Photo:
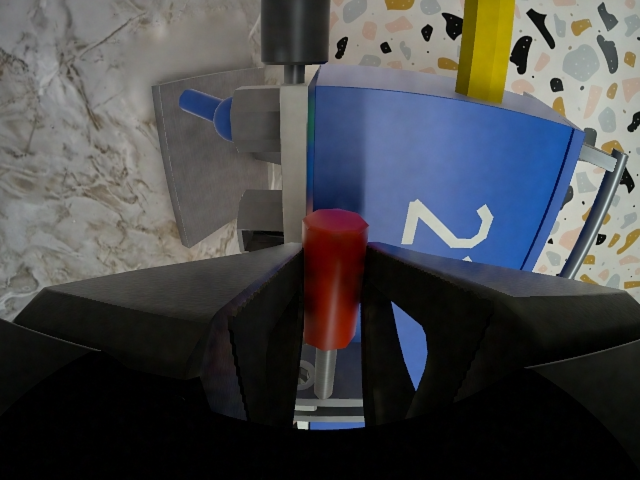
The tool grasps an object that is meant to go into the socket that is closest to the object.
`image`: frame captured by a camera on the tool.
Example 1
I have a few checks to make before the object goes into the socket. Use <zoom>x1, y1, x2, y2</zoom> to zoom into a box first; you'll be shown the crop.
<zoom>280, 340, 410, 470</zoom>
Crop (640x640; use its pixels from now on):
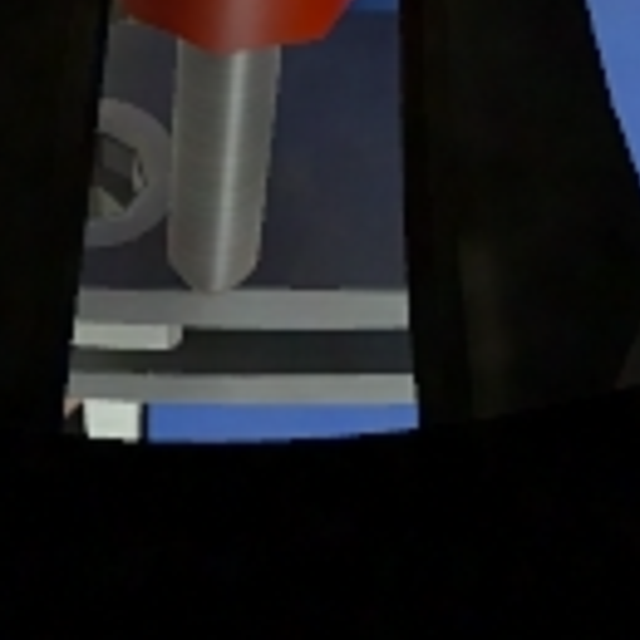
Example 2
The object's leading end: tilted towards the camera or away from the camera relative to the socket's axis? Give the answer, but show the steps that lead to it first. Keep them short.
If it were straight, the object would be seen about 26° from end-on
It's seen about 35° from end-on
Its tail end leans 35 - 26 = 9° away from the camera, so its leading end points towards the camera
So: towards
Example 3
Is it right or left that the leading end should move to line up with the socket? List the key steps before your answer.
Leading end at [210, 286], socket at [92, 170]
Gap along the axis ≈ 6.8 mm
Pushed straight in, it lands at [207, 320]
Its miss has a component of 115.9 px right
Scale that way ≈ 11.53 px/mm
Offset = 115.9 / 11.53 = 10.1 mm
So: left
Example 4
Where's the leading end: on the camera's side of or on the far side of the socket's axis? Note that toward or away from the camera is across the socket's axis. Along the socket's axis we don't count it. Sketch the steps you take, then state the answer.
Leading end at [210, 286], socket at [92, 170]
Gap along the axis ≈ 6.8 mm
Pushed straight in, it lands at [207, 320]
Its miss has a component of 148.8 px towards the camera
Scale that way ≈ 9.86 px/mm
Offset = 148.8 / 9.86 = 15.1 mm
So: camera's side
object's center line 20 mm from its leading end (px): [222, 133]
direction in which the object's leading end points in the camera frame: [-0.04, 0.90, 0.44]
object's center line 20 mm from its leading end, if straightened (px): [219, 167]
